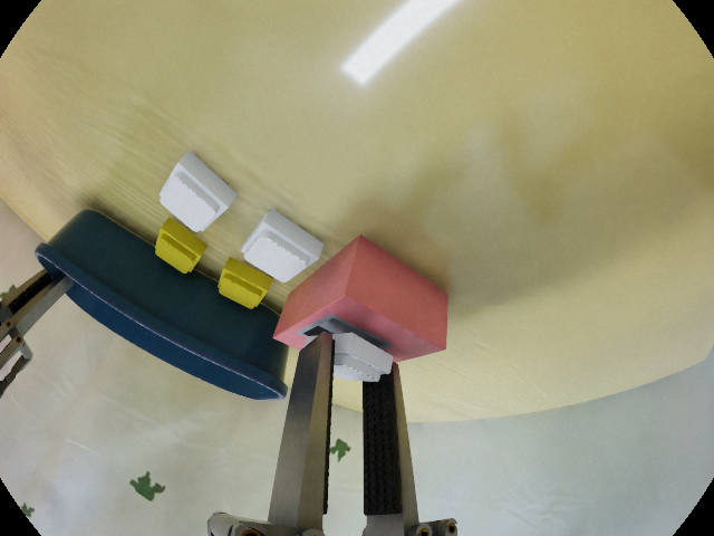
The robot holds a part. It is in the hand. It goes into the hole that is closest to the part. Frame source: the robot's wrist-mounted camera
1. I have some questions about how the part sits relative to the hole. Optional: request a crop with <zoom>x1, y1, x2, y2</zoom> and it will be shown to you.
<zoom>240, 210, 460, 430</zoom>
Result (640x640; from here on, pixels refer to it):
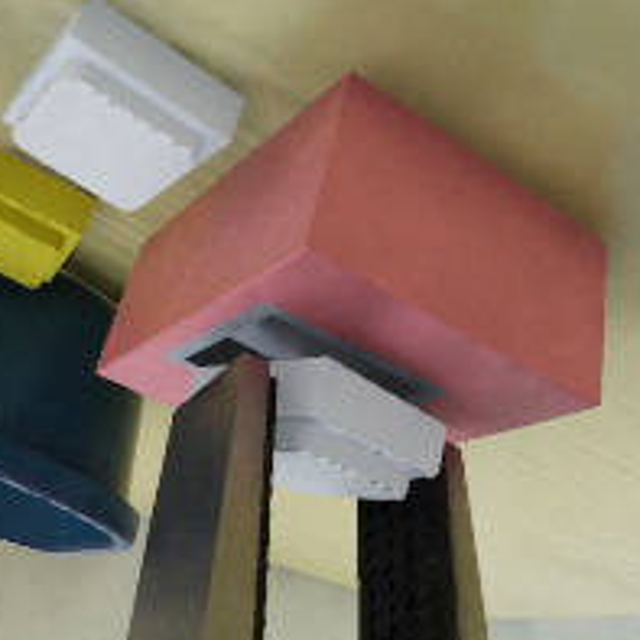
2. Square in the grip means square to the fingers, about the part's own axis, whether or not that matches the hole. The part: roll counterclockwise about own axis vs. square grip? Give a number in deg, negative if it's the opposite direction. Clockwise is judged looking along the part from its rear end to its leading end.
-12
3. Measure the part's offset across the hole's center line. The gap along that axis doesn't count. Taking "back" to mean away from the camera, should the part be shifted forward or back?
back
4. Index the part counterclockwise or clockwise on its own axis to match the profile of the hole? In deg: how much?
13° counterclockwise
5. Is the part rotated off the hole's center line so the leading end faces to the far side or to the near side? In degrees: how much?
4° to the near side
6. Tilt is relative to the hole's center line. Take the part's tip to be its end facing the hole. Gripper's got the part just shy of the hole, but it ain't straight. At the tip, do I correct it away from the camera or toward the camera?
Away
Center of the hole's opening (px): (300, 376)
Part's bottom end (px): (321, 397)
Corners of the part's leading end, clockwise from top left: (195, 366), (327, 355), (448, 425), (316, 429)
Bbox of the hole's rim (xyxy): [181, 314, 428, 423]
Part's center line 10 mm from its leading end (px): (307, 453)
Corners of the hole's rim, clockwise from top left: (181, 359), (271, 314), (428, 391), (322, 423)
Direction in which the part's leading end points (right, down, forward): [0.22, -0.82, 0.53]
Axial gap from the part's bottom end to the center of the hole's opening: 0.5 cm
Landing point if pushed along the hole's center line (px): (326, 373)
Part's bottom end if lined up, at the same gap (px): (294, 400)
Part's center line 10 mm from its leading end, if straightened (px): (308, 452)
